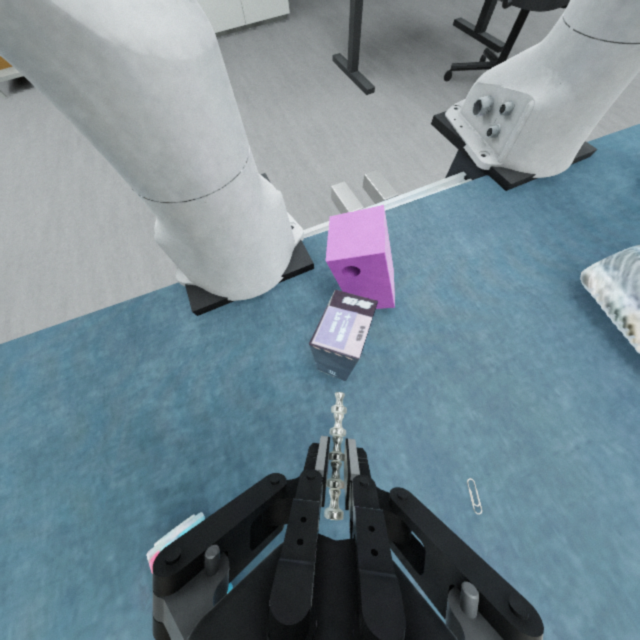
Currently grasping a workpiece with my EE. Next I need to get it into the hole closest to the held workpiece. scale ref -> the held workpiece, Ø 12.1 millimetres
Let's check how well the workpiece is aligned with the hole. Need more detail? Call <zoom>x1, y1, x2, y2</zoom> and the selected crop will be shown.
<zoom>240, 240, 480, 480</zoom>
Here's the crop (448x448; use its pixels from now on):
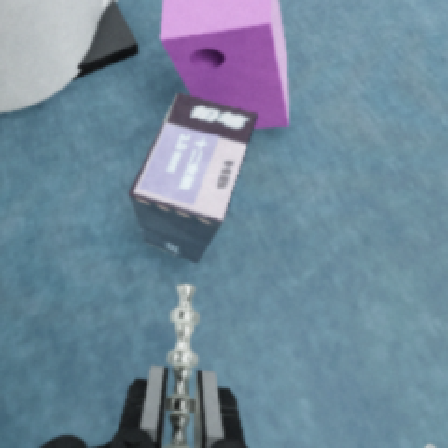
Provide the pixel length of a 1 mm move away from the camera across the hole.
1.1
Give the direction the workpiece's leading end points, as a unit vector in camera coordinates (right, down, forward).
[0.09, -0.85, 0.52]
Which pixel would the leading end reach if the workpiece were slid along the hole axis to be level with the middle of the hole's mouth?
(197, 64)
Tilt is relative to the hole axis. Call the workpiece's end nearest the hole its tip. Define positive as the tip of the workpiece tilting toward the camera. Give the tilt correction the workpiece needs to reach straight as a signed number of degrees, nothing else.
9
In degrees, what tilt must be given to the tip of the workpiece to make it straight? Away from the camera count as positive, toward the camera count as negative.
-9°
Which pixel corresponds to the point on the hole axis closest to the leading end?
(197, 284)
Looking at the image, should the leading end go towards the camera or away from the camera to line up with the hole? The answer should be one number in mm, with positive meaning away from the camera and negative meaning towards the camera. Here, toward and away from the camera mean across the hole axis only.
-5
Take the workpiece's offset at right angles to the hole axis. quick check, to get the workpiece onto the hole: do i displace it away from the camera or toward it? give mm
toward the camera, 5 mm
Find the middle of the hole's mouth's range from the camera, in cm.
23.4 cm
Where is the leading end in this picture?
(186, 284)
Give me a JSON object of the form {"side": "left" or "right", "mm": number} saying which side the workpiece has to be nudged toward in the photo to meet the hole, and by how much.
{"side": "right", "mm": 5}
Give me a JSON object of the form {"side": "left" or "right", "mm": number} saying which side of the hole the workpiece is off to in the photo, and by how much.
{"side": "left", "mm": 5}
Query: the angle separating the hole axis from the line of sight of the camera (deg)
56°
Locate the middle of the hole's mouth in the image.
(207, 59)
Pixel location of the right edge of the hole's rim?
(225, 59)
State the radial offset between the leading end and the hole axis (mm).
7 mm
